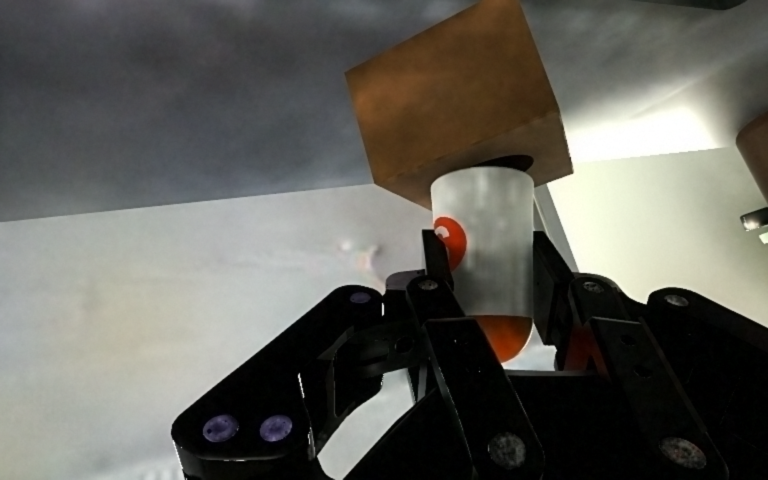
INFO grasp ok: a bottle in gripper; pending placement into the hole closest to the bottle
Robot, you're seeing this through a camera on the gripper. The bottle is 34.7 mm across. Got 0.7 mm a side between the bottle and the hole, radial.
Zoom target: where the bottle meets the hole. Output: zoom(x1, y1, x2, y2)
zoom(350, 60, 660, 370)
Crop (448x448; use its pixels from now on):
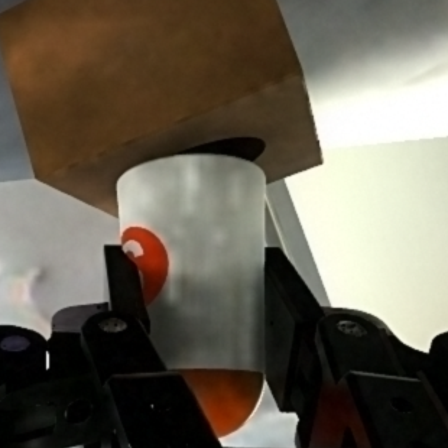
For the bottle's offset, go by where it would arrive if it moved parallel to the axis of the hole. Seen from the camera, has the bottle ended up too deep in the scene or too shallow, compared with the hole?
Too shallow
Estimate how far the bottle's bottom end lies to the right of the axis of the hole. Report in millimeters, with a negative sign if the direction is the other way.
-2.0
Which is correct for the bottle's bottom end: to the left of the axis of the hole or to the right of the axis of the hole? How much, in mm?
2.0 mm left
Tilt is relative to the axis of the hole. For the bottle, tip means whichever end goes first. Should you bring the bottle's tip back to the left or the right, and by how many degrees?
The left, 14°
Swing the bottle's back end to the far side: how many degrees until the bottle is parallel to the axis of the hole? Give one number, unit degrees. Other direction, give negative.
6
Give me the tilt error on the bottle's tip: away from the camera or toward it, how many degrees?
Away from the camera, 6°
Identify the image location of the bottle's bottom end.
(189, 181)
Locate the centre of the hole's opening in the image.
(194, 169)
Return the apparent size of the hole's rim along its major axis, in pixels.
147
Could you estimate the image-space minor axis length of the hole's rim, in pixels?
40
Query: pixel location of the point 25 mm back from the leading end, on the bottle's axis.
(193, 283)
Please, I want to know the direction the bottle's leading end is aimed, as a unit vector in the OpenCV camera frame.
[0.01, -0.97, 0.25]
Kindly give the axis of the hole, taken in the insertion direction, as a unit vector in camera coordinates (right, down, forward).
[-0.25, -0.94, 0.22]
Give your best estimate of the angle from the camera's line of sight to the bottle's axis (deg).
69
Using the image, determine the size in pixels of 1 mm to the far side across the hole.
1.1
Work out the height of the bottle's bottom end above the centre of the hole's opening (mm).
4.9
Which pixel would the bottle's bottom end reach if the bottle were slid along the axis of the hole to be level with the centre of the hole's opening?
(183, 162)
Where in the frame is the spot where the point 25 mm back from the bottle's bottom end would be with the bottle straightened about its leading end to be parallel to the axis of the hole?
(221, 280)
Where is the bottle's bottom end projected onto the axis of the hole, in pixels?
(200, 187)
